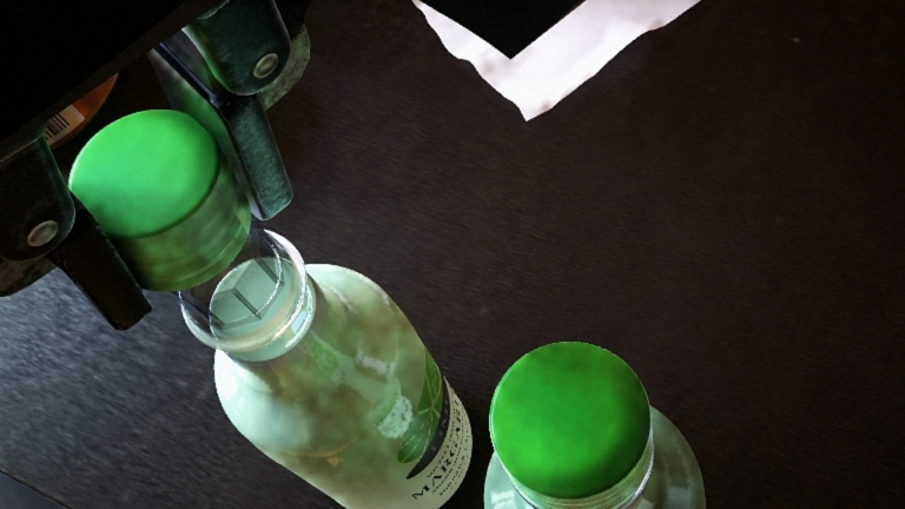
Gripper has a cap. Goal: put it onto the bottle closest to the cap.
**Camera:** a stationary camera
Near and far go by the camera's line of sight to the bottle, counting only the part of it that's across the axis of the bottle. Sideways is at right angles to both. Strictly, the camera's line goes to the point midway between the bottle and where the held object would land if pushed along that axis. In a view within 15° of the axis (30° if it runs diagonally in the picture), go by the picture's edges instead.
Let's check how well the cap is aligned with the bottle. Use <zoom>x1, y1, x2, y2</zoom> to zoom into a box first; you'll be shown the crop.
<zoom>90, 110, 340, 360</zoom>
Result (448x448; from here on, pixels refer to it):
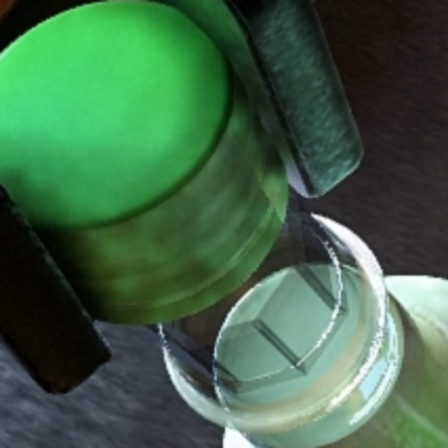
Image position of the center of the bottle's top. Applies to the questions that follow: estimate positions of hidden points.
[211, 255]
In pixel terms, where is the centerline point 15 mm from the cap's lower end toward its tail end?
[106, 125]
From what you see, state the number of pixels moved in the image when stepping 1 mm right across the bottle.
10.0
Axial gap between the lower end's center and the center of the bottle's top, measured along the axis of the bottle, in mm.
9.0 mm
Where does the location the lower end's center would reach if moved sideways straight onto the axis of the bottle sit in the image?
[177, 220]
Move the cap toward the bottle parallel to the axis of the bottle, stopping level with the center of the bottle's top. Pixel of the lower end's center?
[196, 247]
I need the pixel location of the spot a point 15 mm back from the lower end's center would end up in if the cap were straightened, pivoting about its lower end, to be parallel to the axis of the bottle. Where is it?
[94, 143]
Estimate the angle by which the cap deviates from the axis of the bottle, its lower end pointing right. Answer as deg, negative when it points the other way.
-7
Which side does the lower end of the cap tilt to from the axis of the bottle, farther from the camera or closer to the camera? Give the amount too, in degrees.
closer, 3°
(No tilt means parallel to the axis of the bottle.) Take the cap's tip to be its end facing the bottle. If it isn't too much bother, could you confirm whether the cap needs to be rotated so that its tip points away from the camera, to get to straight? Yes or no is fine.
Yes
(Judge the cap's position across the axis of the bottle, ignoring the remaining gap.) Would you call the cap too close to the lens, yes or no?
No
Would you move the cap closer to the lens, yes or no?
Yes
